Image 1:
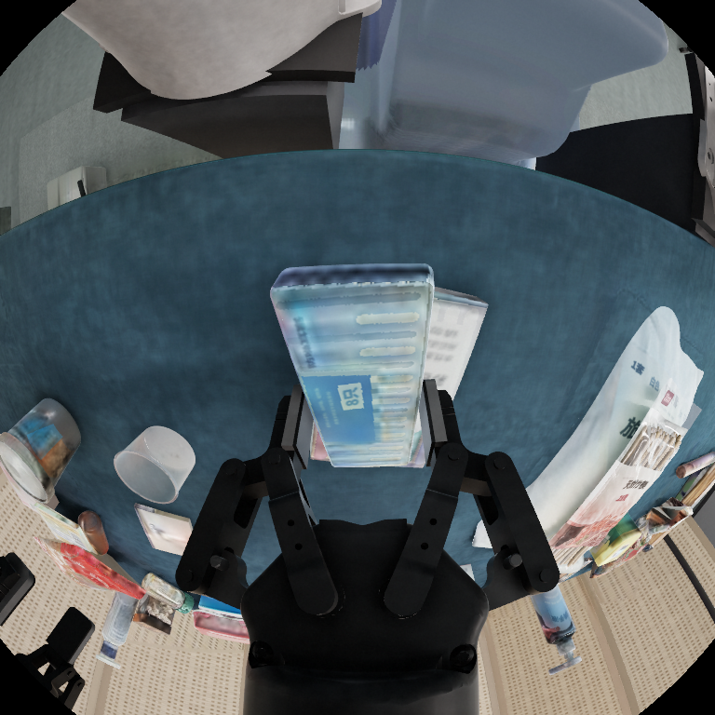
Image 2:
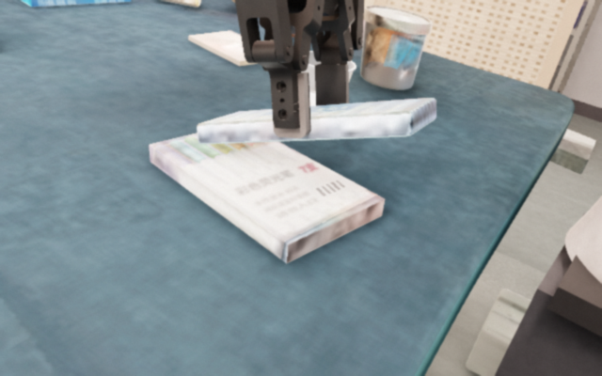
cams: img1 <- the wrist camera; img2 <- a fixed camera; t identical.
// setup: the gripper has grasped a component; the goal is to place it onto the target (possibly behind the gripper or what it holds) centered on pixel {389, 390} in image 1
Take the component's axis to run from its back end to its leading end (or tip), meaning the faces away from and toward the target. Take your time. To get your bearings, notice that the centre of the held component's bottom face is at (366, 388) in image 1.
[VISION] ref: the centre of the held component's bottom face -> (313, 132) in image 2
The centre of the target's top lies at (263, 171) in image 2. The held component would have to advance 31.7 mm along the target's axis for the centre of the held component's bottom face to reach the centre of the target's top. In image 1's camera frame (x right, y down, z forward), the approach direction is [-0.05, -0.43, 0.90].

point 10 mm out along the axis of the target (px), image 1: (391, 399)
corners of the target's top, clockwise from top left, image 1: (333, 270), (489, 303), (425, 470), (305, 459)
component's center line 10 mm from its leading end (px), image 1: (366, 404)
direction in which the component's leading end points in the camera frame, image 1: [0.00, -0.74, 0.67]
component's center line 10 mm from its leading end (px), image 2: (311, 117)
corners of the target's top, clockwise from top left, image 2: (142, 143), (246, 120), (386, 199), (288, 245)
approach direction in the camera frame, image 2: [-0.18, 0.86, 0.47]
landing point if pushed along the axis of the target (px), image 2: (304, 175)
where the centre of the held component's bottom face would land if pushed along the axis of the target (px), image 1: (362, 360)
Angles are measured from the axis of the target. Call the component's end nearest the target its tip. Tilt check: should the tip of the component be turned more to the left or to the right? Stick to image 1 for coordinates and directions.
left
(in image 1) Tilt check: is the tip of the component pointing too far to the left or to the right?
right
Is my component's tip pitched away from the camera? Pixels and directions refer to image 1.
No.
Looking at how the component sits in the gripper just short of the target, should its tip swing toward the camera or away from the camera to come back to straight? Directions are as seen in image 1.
Its tip should swing 21° away from the camera.
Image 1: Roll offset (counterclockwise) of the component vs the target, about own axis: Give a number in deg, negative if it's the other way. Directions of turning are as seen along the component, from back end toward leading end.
15
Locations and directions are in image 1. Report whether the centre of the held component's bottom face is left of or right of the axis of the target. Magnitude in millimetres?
left, 12.6 mm
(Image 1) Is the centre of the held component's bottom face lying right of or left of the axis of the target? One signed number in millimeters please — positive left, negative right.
12.6
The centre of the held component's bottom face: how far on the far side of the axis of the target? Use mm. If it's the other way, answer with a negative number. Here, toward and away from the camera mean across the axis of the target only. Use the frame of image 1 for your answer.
-24.8
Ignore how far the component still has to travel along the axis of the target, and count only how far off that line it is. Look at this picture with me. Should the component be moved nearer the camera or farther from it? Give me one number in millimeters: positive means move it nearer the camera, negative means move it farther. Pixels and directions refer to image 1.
-24.8 mm
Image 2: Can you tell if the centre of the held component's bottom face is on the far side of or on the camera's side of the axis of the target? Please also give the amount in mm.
far side, 5.0 mm
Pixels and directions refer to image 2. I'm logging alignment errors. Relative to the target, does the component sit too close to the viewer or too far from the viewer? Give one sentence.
It sits too far from the viewer.
